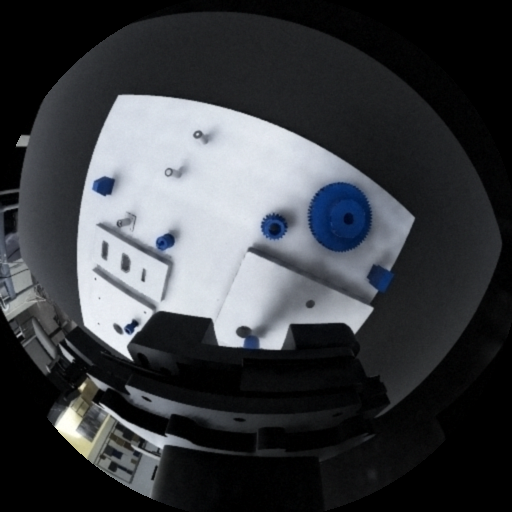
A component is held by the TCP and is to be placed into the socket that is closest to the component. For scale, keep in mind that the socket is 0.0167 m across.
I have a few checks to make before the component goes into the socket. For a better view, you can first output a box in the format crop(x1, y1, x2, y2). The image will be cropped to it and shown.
crop(210, 290, 310, 390)
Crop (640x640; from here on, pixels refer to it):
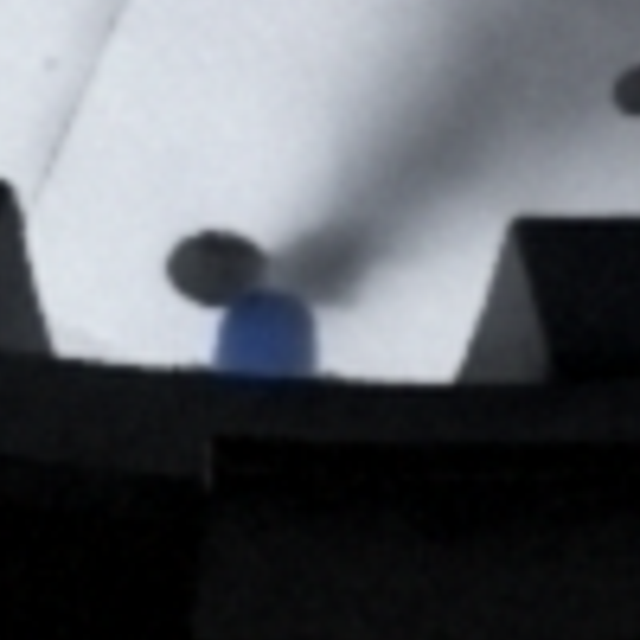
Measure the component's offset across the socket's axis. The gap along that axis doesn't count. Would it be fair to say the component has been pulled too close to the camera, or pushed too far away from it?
pushed
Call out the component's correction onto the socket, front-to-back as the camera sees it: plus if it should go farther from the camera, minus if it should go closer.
-5.5 mm
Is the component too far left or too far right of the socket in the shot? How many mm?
Right, 8.8 mm
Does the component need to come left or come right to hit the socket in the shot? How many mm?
Left, 8.8 mm
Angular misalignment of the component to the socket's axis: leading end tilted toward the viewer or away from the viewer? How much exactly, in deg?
Away, 20 deg
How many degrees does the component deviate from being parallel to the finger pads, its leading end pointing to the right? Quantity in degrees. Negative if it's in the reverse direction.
0
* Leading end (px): [267, 334]
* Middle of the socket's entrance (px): [219, 271]
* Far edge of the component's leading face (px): [261, 377]
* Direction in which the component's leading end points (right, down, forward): [0.01, 0.06, 1.00]
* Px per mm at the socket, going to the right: 6.2
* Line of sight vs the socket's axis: 41 deg
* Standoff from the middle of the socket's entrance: 7.9 mm
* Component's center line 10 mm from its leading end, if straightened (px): [263, 377]
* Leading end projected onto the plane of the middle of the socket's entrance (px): [270, 301]
